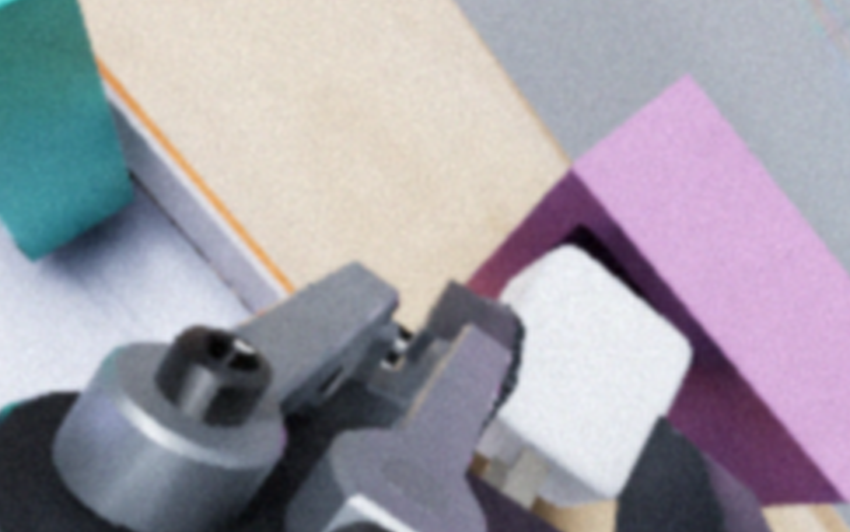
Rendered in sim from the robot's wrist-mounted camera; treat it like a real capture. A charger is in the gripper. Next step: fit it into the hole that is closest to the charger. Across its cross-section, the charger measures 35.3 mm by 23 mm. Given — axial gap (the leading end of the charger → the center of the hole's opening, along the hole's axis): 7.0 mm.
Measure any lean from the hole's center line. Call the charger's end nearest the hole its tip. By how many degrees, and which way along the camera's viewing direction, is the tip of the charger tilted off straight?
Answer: 6° away from the camera
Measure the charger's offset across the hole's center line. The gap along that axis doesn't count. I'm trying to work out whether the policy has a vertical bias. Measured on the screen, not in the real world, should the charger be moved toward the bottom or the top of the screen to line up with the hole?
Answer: Bottom
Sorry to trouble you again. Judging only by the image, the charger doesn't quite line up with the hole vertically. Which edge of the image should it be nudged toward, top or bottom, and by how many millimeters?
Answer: Bottom, 2 mm
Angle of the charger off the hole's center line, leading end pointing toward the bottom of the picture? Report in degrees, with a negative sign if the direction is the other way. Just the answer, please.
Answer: -16
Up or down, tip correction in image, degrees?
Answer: Down 16°
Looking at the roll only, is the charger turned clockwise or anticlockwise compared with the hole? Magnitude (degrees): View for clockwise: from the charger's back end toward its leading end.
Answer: Clockwise, 5 degrees
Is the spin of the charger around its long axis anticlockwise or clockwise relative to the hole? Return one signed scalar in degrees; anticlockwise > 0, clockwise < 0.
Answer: -5
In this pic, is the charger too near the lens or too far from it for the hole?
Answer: Too near
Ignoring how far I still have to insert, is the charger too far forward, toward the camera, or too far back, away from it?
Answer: It's too far forward.
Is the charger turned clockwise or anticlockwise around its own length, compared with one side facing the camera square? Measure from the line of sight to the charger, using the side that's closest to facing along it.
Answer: Clockwise
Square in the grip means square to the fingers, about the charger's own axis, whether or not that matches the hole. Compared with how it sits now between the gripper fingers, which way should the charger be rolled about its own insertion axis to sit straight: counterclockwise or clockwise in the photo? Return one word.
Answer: counterclockwise
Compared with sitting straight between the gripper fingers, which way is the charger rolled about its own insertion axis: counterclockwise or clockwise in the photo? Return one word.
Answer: clockwise
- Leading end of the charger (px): [607, 305]
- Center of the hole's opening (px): [617, 307]
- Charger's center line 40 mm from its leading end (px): [515, 471]
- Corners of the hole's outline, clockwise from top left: [540, 257], [582, 219], [702, 362], [646, 383]
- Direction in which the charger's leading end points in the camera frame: [0.43, -0.77, 0.47]
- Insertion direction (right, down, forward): [0.67, -0.62, 0.40]
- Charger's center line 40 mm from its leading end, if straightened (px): [463, 436]
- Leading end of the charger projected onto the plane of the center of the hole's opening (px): [630, 284]
